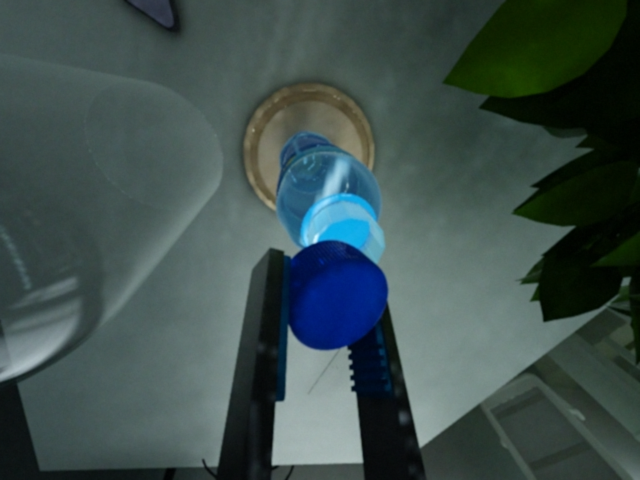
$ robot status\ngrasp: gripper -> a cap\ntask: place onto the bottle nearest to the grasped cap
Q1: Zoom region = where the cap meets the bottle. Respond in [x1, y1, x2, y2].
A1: [200, 130, 450, 380]
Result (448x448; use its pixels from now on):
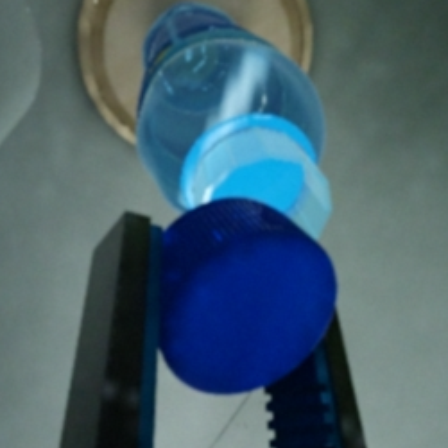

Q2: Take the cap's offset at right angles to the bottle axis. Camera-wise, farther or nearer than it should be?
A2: Farther

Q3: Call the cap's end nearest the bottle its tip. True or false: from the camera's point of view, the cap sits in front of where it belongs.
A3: False

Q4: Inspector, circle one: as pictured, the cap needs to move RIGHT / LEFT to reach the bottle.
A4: Right

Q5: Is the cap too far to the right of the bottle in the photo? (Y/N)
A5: N
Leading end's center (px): (221, 270)
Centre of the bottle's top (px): (265, 215)
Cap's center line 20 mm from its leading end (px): (258, 321)
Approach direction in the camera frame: [-0.14, -0.50, 0.85]
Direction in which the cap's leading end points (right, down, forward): [-0.37, -0.37, 0.85]
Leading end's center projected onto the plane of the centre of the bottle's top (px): (215, 246)
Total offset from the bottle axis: 16 mm
